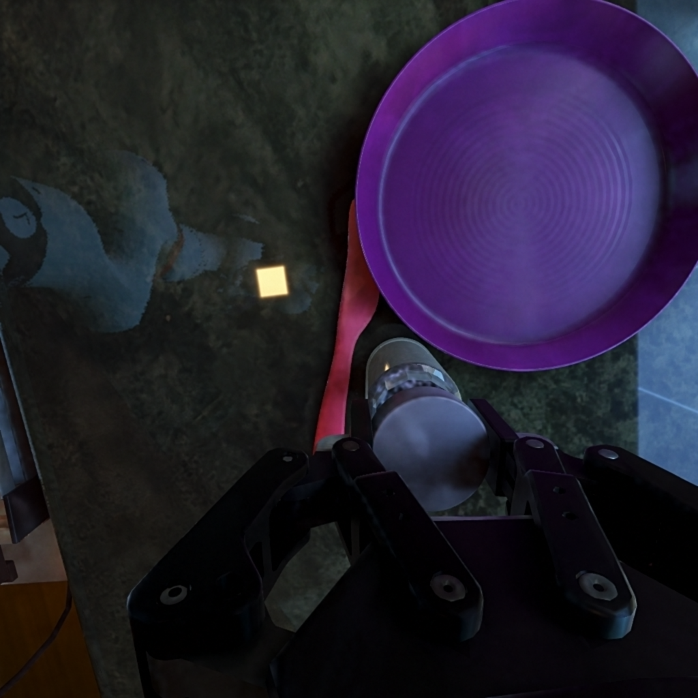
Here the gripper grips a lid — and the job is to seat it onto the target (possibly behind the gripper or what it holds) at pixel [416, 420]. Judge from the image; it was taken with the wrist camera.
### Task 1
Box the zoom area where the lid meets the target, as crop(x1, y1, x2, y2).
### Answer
crop(310, 340, 530, 560)
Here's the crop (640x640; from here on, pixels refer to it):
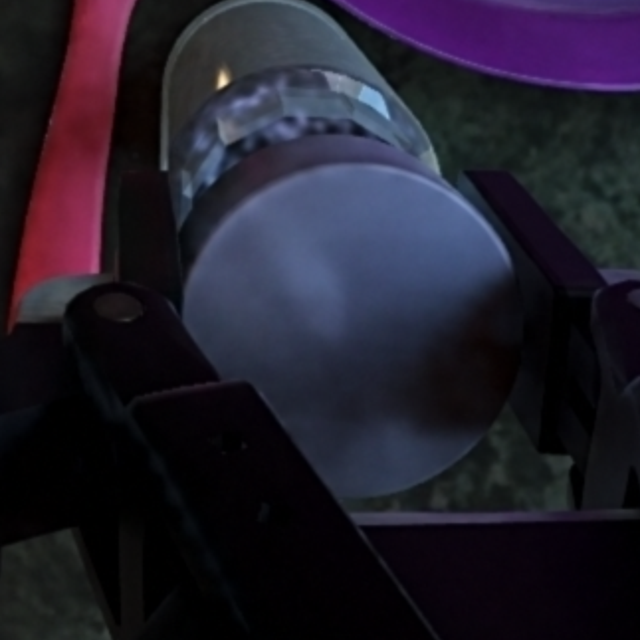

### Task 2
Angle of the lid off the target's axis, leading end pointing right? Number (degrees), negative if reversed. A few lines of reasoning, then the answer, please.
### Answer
Leading end at [326, 291]
10 mm back along its center line: [341, 320]
If it were straight, that would be at [337, 323]
The difference has a component of 5.4 px right
At about 8.09 px/mm, that's 5.4 / 8.09 = 0.7 mm
Its back end leans asin(0.7 / 10) = 4° that way, so its leading end points left
Answer: -4

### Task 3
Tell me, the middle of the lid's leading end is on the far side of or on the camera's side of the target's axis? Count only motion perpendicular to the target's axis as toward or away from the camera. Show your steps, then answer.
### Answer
Leading end at [326, 291], target at [310, 234]
Gap along the axis ≈ 7.7 mm
Pushed straight on, it lands at [319, 269]
Its miss has a component of 36.2 px away from the camera
Scale that way ≈ 6.87 px/mm
Offset = 36.2 / 6.87 = 5.3 mm
Answer: far side
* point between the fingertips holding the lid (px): [305, 232]
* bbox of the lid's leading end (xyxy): [165, 133, 486, 443]
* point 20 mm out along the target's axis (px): [329, 291]
